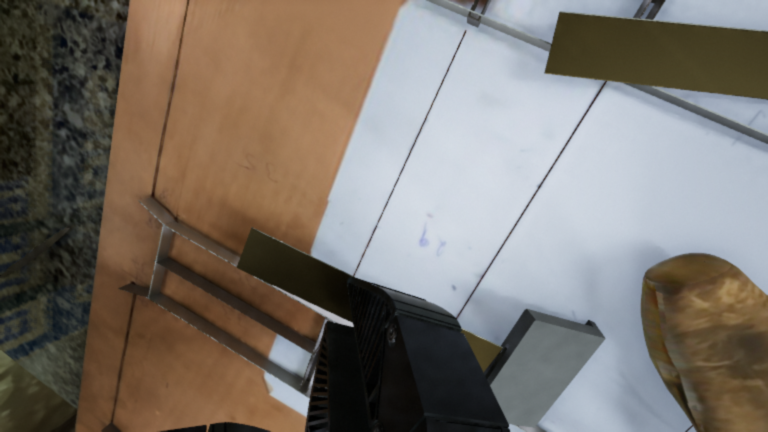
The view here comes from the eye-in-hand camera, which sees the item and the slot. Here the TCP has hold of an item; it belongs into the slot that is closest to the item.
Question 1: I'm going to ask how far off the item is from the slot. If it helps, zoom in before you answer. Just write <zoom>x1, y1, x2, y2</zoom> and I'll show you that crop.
<zoom>450, 320, 550, 420</zoom>
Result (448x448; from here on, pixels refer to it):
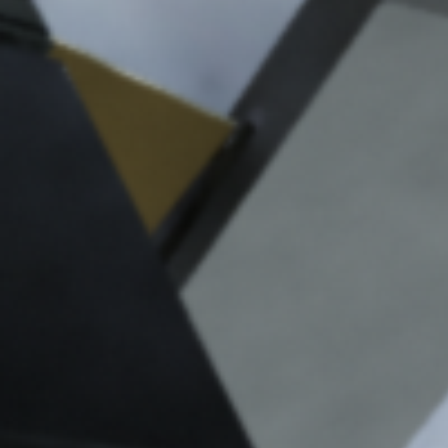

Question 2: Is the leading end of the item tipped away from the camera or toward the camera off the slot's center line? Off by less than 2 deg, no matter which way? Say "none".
Toward

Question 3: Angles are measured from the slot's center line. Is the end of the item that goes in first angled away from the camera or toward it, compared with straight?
toward

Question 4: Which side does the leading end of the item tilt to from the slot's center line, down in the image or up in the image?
Down

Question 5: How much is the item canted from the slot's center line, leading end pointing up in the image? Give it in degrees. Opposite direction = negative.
-12

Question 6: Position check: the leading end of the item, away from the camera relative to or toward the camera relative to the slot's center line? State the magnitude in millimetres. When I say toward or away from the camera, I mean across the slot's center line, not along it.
Away, 0.1 mm
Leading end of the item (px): (177, 196)
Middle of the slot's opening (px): (197, 204)
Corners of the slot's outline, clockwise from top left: (247, 116), (256, 130), (148, 289), (141, 275)
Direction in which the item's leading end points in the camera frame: [0.89, 0.44, 0.06]
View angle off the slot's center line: 51 deg
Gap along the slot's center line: 2.6 mm
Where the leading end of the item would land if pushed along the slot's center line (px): (196, 200)
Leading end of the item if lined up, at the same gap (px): (177, 200)
